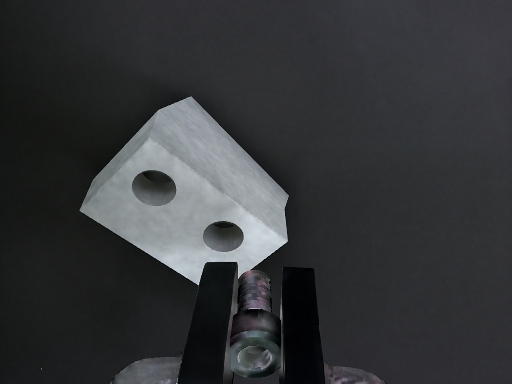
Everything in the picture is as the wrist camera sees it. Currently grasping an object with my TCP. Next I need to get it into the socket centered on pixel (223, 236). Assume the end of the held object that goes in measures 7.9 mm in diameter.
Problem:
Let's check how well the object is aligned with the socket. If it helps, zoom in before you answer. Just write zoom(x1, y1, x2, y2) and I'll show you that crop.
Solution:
zoom(130, 124, 390, 384)
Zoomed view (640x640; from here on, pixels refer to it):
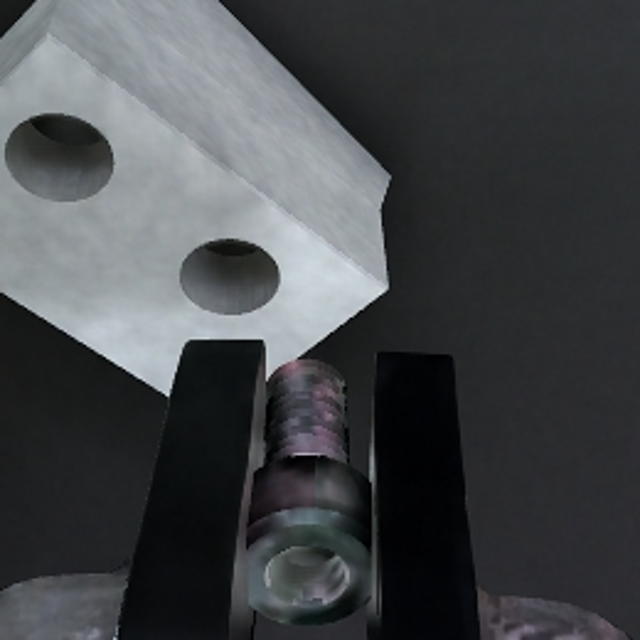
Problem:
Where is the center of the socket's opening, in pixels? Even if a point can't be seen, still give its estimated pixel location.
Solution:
(229, 278)
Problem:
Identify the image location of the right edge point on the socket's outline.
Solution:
(280, 278)
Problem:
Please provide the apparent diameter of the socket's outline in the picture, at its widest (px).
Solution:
101
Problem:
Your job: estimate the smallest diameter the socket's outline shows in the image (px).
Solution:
76
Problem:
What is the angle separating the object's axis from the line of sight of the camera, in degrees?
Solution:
38
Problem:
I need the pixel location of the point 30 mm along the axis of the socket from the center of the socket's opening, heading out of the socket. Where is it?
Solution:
(218, 488)
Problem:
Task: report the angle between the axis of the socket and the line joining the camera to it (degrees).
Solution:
41
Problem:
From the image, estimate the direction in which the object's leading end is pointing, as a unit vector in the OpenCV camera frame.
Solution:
[-0.01, -0.46, 0.89]
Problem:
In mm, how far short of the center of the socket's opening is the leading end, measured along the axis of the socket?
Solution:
22 mm
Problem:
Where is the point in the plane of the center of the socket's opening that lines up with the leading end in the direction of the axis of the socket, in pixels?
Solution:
(302, 248)
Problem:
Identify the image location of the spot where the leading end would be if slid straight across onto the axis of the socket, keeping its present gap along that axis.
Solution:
(222, 422)
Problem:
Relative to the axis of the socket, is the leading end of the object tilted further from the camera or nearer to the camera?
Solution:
Further
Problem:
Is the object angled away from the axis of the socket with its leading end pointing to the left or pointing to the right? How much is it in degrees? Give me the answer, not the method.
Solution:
1° right
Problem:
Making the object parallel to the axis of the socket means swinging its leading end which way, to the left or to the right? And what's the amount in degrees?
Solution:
1° left
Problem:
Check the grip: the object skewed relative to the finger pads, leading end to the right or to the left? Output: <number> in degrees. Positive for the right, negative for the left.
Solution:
-2
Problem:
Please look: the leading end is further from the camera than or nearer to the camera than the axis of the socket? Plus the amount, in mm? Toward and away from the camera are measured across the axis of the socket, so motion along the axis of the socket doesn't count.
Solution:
4 mm nearer
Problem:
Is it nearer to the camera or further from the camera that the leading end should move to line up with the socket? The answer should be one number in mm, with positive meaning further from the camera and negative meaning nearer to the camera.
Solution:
+4
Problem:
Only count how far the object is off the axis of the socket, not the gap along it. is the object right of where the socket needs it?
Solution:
yes
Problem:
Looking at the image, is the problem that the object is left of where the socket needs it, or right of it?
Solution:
It's right of it.
